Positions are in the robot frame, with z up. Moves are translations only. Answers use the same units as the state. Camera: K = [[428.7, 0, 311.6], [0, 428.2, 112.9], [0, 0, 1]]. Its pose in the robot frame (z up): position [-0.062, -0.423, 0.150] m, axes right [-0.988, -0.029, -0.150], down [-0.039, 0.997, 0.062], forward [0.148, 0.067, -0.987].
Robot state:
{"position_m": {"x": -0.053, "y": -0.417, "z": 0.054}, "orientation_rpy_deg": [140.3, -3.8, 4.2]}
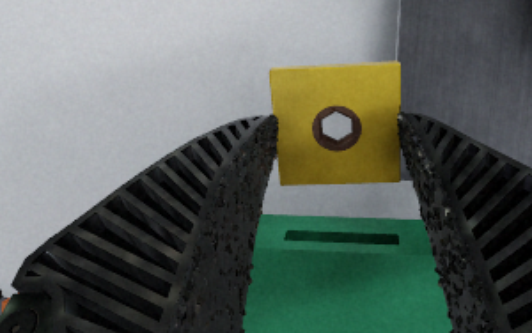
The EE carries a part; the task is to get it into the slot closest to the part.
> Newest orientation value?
[140.3, -3.8, 4.2]
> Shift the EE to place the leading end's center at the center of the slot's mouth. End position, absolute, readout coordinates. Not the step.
{"x": -0.053, "y": -0.401, "z": 0.048}
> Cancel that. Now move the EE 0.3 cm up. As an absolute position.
{"x": -0.053, "y": -0.417, "z": 0.057}
